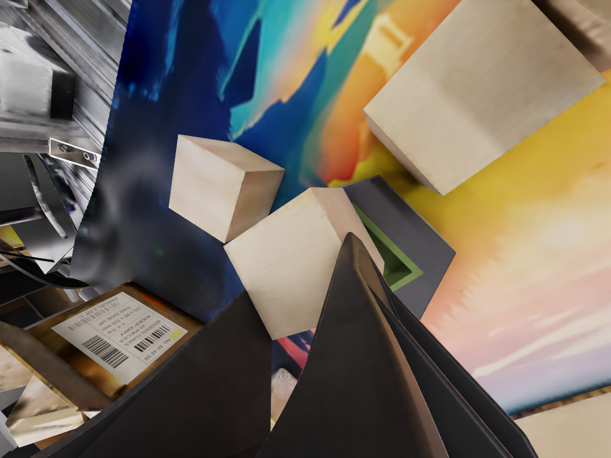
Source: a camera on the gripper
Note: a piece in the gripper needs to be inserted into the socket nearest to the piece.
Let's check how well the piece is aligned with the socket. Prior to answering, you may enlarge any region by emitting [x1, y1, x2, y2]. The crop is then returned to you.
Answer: [200, 80, 490, 370]
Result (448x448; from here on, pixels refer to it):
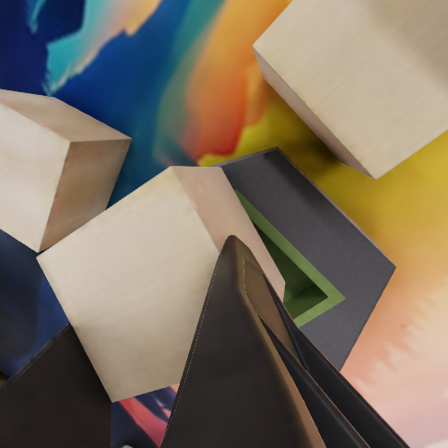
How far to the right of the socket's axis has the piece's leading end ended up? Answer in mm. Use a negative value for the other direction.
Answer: -22.5
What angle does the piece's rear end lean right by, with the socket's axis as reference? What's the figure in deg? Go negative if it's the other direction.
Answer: -6
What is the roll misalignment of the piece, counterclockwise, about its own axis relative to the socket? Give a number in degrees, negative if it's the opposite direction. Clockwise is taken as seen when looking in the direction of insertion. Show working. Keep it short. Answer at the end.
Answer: Across its leading end, its midline runs from [166, 200] to [224, 306]
Matched to the socket, that would run from [156, 209] to [237, 299]
So it's rolled about 14° clockwise
So: -14
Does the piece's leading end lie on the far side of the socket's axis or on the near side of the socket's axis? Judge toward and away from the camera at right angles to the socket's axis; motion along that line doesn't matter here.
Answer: near side
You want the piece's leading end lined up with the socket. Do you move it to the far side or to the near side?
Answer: far side
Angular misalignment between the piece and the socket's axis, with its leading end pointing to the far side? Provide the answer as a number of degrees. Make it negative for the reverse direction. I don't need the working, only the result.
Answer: +4
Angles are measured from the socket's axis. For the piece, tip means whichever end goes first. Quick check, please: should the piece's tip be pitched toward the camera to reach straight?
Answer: Yes
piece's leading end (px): [195, 253]
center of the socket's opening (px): [231, 288]
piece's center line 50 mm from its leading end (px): [148, 290]
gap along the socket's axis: 4.9 mm
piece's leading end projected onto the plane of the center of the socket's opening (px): [197, 249]
